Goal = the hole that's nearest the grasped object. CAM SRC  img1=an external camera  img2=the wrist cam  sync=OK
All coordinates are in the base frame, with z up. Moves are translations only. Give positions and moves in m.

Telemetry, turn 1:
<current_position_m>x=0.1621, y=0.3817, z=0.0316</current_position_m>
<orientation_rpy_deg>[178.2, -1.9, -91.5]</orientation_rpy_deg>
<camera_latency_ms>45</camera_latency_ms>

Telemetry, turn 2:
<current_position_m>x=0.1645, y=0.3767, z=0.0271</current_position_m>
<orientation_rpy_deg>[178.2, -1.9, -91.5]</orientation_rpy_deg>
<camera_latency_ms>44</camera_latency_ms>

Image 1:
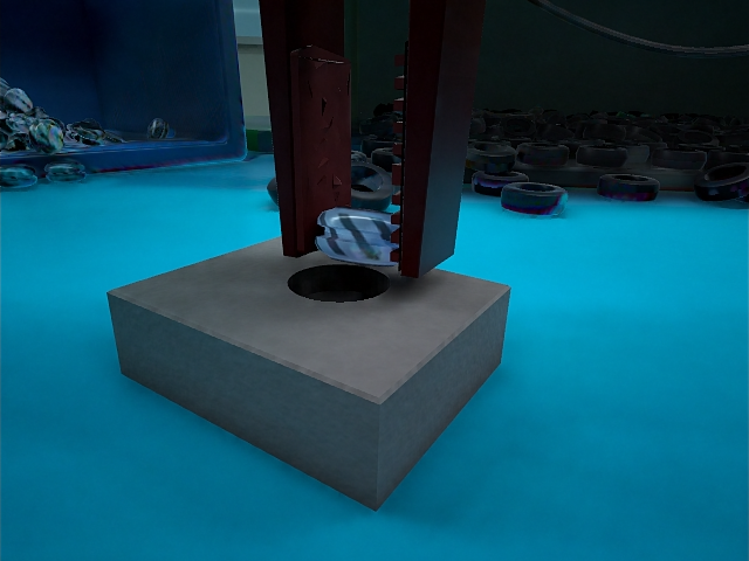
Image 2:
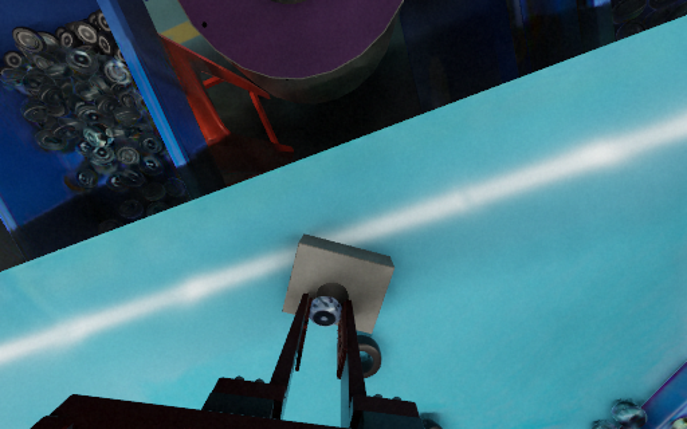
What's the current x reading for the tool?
0.1645
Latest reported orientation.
[178.2, -1.9, -91.5]
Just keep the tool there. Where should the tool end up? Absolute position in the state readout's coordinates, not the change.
x=0.1645, y=0.3767, z=0.0271
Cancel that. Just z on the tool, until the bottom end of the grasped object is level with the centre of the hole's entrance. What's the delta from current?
x=0.0000, y=0.0000, z=-0.0043
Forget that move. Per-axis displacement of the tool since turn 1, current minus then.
x=0.0024, y=-0.0050, z=-0.0045
